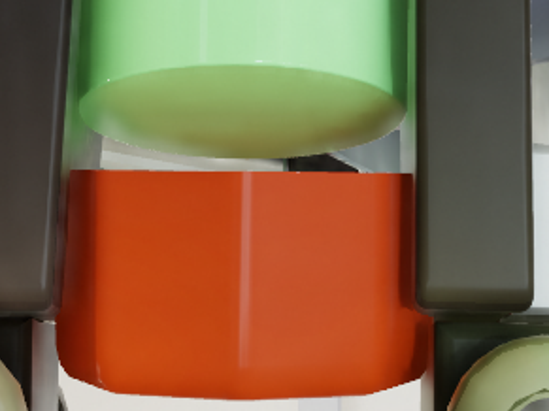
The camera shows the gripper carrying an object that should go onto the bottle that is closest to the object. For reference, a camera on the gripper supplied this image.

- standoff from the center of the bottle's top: 0.4 cm
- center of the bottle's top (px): (241, 116)
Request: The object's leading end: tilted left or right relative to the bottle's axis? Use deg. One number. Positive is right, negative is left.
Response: 0
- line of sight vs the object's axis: 90 degrees
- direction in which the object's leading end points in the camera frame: [0.01, -0.99, 0.12]
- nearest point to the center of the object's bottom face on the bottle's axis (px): (240, 169)
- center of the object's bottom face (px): (246, 170)
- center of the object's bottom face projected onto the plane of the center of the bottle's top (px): (247, 117)
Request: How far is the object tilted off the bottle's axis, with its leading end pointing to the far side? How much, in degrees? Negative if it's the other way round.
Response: -15
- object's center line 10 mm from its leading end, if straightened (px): (244, 323)
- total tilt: 15 degrees
